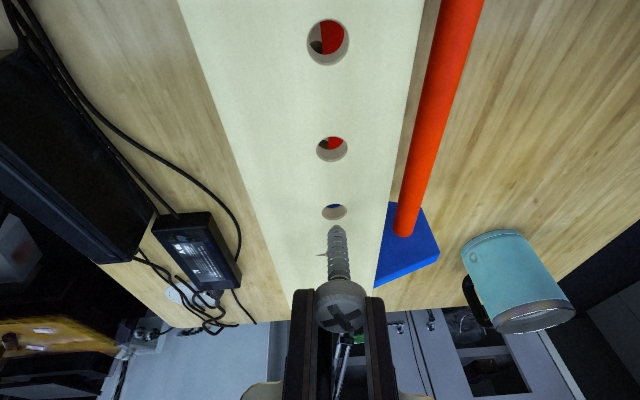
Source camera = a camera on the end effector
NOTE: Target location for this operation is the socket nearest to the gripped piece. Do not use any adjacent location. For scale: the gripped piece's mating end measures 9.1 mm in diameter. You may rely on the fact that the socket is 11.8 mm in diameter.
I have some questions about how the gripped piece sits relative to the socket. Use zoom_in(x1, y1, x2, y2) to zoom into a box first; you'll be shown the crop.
zoom_in(280, 180, 420, 320)
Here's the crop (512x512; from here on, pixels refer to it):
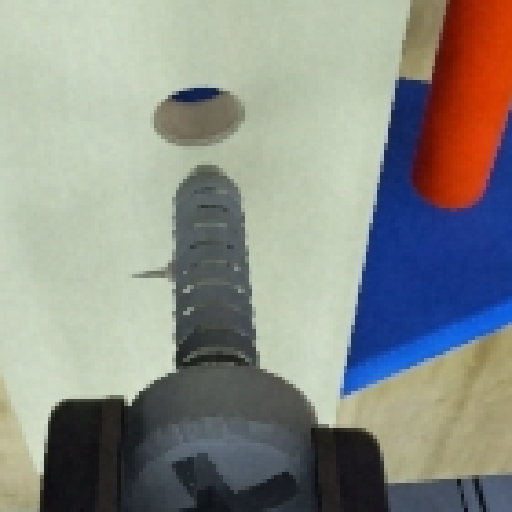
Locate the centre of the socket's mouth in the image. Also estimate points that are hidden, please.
(198, 118)
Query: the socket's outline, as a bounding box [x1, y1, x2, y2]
[155, 89, 241, 145]
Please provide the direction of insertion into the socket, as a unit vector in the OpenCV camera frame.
[-0.06, -0.73, 0.68]
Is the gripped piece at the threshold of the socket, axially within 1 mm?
No
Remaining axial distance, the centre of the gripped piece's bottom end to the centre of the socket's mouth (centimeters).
1.13 cm
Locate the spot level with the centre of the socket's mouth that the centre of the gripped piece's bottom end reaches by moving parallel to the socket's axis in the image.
(198, 117)
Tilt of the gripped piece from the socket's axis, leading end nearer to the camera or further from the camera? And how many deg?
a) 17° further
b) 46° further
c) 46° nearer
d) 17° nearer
a
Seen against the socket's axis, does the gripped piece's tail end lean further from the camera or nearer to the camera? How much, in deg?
17° nearer
